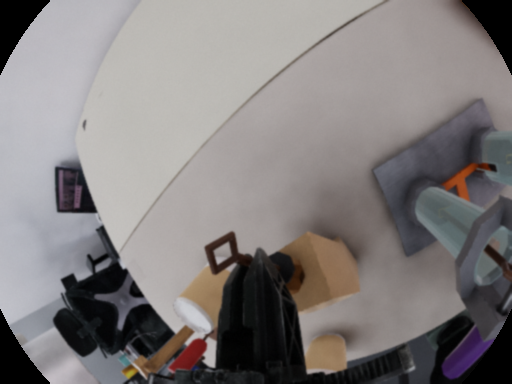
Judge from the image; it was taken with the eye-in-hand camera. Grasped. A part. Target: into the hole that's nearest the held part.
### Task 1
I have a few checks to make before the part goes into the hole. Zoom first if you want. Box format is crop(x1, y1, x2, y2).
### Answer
crop(150, 150, 360, 360)
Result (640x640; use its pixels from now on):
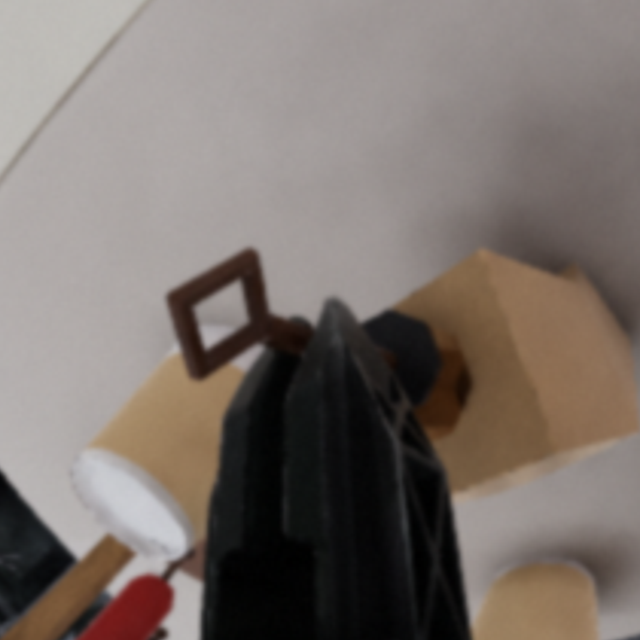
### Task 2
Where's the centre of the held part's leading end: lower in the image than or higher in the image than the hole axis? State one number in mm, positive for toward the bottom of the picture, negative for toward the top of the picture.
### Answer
-4.3
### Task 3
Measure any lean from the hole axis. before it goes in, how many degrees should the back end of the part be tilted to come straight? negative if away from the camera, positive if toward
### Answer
-13°
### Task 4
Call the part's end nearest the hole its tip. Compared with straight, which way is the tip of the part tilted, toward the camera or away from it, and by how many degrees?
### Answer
Away from the camera, 13°
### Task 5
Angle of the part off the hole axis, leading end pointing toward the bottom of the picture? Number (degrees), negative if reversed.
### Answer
4
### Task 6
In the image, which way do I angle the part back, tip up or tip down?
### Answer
Tip up
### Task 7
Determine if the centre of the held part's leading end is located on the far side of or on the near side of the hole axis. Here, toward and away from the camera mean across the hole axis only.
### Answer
Far side
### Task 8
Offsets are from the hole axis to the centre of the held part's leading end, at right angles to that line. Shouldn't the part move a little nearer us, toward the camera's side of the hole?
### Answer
Yes
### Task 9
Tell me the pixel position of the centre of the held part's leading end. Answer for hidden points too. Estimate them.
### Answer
[392, 364]
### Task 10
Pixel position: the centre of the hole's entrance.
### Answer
[416, 384]
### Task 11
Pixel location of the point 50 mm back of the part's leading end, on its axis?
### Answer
[255, 325]
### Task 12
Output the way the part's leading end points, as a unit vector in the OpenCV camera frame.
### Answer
[0.54, 0.45, 0.71]
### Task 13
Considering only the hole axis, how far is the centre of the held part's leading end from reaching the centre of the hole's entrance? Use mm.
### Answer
7.7 mm
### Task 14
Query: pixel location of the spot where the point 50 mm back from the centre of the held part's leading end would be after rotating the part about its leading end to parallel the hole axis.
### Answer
[208, 338]
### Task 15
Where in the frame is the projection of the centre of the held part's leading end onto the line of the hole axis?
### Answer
[395, 383]
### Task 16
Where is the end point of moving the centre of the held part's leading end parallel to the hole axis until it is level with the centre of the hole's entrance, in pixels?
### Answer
[413, 366]
